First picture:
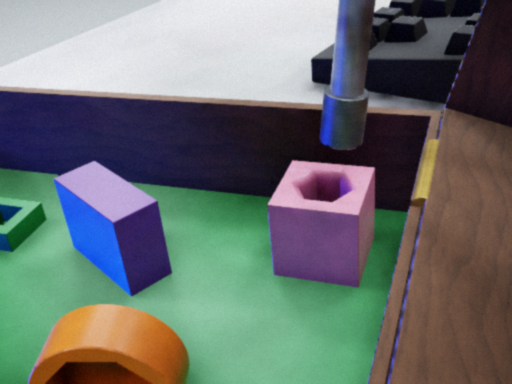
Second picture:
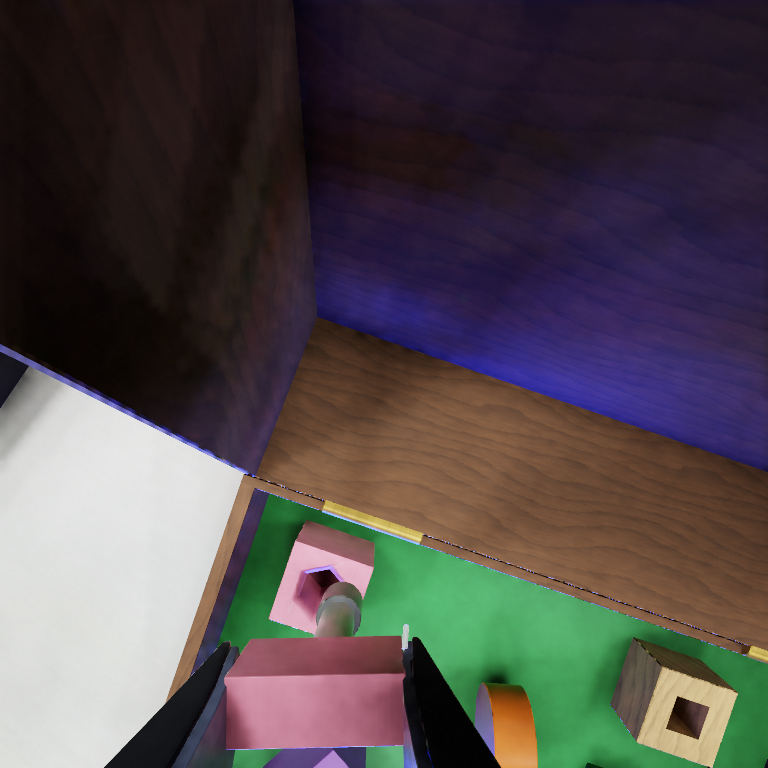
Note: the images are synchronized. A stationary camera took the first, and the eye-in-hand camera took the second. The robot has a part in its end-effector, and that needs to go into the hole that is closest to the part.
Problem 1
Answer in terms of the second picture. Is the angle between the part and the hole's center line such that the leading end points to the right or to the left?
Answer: Right
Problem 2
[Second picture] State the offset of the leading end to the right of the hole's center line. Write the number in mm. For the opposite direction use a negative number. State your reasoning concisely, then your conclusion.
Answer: Leading end at (342, 602), hole at (321, 593)
Gap along the axis ≈ 18.3 mm
Pushed straight in, it lands at (346, 578)
Its miss has a component of 21.4 px to the right
Scale that way ≈ 3.21 px/mm
Offset = 21.4 / 3.21 = 6.7 mm
Answer: 6.7
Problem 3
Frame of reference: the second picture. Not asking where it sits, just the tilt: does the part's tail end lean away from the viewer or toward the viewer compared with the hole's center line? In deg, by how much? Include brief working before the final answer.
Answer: If it were straight, the part would be seen about 23° from end-on
It's seen about 16° from end-on
Its tail end leans 23 - 16 = 7° toward the viewer, so its leading end points away from the viewer
Answer: Toward, 7 deg
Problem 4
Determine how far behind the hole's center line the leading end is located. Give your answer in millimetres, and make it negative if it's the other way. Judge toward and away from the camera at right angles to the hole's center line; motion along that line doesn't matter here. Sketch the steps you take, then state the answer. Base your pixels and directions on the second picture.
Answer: The second picture: leading end at (342, 602), hole at (321, 593)
The first picture: leading end at (340, 140), hole at (322, 185)
Let g be the gap along the axis, d the offset away from the second picture's camera, and s the offset to the right in the second picture
s ≈ 6.6 mm
In the second picture it looks 0.8 mm out along the axis: 0.38 g + 0.92 d - 0.04 s = 0.8
In the first picture it looks 11.7 mm out along the axis: 0.85 g + 0.08 d - 0.52 s = 11.7
Solving: g = 18.4 mm, d = -6.4 mm
Answer: -6.4
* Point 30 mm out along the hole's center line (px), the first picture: (319, 89)
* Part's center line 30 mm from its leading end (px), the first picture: (353, 28)
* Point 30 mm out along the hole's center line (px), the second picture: (308, 639)
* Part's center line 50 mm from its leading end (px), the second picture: (322, 680)
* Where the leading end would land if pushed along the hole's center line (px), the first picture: (342, 198)
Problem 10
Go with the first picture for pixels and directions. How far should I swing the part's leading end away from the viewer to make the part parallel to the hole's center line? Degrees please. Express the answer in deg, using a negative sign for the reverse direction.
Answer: 1
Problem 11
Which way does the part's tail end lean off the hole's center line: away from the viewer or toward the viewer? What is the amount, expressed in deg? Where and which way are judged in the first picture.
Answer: Away, 1 deg
